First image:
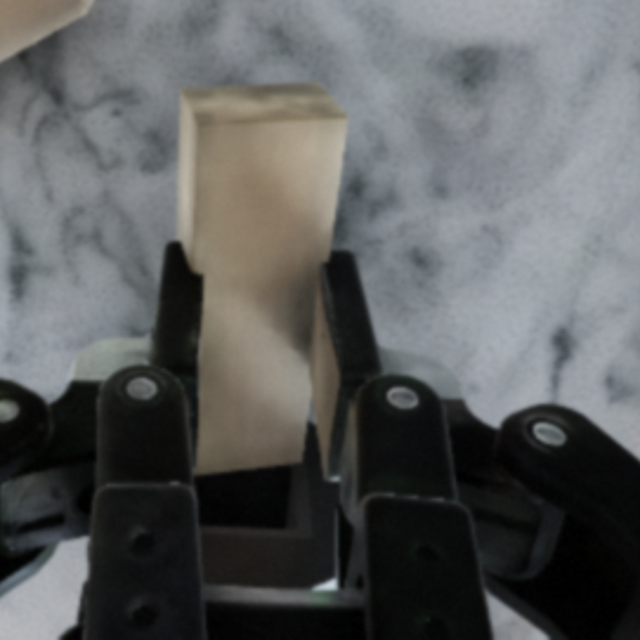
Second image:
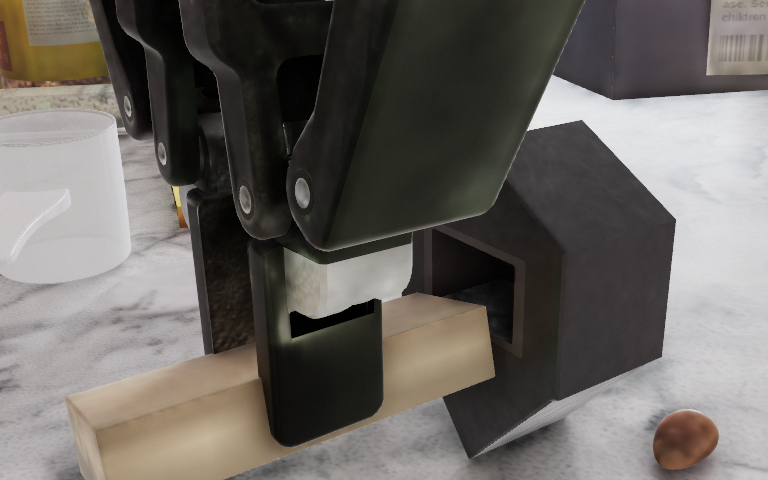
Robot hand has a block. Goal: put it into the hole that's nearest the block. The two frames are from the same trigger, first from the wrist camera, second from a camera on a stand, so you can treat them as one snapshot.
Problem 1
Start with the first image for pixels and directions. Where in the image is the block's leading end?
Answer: [235, 445]
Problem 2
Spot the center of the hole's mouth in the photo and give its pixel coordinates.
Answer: [227, 493]
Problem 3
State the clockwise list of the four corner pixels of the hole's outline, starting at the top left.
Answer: [164, 460], [292, 466], [297, 530], [158, 523]
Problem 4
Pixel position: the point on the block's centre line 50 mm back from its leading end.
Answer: [251, 234]
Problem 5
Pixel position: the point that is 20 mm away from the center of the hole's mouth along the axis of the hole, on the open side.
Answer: [233, 417]
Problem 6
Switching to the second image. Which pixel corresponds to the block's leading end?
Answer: [454, 332]
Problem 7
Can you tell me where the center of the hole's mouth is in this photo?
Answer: [470, 283]
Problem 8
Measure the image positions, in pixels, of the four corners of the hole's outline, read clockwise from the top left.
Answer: [431, 227], [514, 266], [512, 344], [432, 298]
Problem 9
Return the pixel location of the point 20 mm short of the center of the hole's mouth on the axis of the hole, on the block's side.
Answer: [388, 309]
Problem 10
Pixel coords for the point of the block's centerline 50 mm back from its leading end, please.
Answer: [230, 407]
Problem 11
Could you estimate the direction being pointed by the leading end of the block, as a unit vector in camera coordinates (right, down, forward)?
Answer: [0.84, -0.21, 0.50]
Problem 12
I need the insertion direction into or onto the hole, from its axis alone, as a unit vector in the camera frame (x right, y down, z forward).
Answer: [0.84, -0.22, 0.51]
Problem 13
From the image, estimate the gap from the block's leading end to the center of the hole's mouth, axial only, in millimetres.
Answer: 2.9 mm
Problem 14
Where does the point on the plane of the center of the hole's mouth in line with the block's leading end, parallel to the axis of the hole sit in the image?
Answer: [465, 328]
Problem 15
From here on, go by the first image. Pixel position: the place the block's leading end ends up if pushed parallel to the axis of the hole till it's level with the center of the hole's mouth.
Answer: [234, 455]
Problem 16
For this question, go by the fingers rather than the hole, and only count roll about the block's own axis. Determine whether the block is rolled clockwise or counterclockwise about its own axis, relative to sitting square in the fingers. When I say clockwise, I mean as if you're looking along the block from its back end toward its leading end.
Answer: counterclockwise
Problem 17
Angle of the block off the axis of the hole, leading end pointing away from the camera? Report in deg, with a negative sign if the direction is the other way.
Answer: 0
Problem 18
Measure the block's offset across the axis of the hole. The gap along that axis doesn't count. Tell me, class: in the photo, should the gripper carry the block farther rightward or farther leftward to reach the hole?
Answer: It should carry it farther leftward.
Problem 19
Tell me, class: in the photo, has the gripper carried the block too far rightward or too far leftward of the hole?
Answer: It has carried it too far rightward.
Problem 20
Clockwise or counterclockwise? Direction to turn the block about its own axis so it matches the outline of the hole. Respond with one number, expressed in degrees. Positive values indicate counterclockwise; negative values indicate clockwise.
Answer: -14
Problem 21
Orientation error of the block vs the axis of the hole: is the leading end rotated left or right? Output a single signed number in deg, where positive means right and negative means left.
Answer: 0
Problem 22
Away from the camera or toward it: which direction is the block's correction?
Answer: Toward the camera.
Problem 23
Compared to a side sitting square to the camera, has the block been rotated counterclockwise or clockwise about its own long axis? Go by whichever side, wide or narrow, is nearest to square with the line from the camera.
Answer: counterclockwise
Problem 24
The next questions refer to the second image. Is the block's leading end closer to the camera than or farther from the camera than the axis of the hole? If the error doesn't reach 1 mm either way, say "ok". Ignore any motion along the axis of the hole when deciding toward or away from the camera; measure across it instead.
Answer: farther
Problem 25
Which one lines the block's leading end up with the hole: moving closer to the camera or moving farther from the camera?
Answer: closer
